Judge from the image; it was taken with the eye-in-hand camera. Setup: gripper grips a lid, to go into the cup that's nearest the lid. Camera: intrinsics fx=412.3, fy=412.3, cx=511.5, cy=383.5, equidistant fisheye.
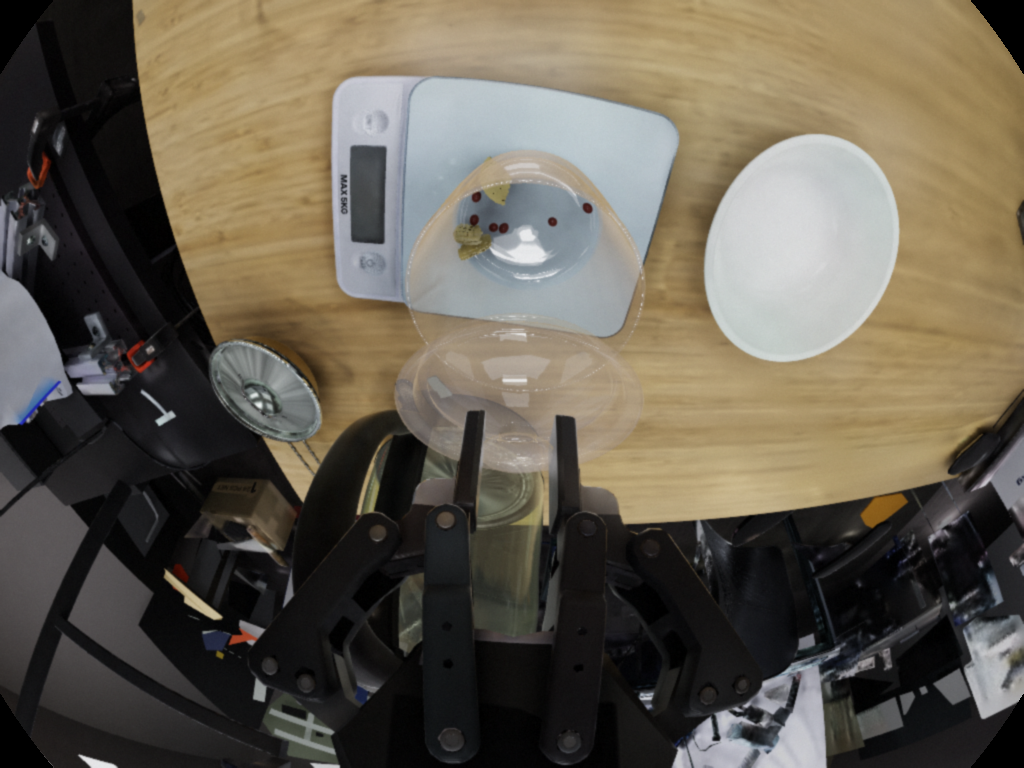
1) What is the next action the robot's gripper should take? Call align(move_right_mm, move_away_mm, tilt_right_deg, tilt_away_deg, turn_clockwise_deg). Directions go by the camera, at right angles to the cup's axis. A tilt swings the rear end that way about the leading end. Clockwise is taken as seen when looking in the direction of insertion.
align(0.6, -33.9, 0, -13, 0)

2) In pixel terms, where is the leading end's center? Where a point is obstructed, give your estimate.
(519, 388)

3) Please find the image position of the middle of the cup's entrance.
(524, 299)

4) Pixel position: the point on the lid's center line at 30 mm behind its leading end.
(516, 456)

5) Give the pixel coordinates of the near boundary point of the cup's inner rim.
(529, 182)

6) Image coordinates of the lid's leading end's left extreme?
(419, 384)

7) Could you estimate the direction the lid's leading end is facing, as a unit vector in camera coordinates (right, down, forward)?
[0.04, -0.79, 0.61]

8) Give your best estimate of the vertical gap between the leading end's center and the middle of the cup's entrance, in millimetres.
9.5 mm

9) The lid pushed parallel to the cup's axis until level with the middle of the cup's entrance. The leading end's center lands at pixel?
(520, 373)

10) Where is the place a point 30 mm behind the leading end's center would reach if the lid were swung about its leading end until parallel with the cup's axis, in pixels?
(516, 445)
